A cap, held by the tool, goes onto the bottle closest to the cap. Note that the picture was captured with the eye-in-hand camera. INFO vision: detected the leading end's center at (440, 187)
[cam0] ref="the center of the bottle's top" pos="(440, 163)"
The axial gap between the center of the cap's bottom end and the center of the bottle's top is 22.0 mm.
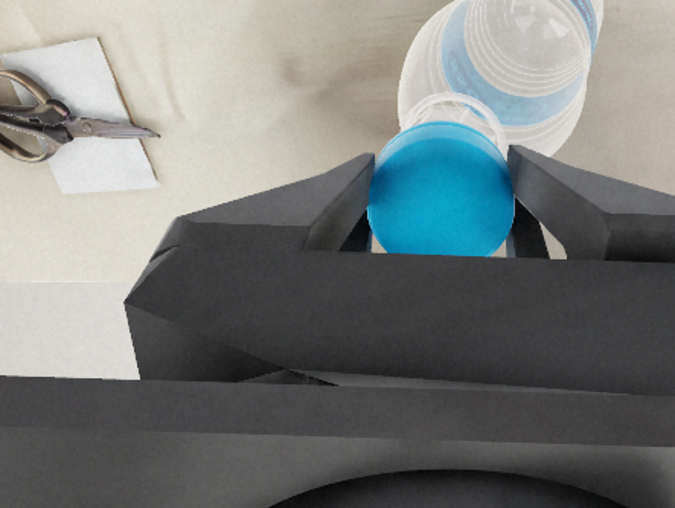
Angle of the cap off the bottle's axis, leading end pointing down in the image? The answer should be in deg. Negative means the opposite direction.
4
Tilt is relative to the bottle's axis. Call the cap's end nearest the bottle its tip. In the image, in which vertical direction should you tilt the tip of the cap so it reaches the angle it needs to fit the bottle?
Up
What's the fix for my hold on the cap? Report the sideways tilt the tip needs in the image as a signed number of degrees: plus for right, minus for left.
15°
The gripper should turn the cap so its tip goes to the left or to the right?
So the tip goes to the right.
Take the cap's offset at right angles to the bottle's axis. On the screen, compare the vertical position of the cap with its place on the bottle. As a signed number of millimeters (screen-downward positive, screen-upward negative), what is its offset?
-4 mm
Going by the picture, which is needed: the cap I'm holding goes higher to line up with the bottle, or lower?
lower
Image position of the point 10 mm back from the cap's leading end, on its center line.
(440, 203)
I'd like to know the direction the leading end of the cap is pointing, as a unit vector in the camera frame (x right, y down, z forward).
[0.03, -0.37, 0.93]
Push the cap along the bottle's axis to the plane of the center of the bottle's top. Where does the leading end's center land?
(462, 152)
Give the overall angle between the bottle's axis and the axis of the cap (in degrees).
15
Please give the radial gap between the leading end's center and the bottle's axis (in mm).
7
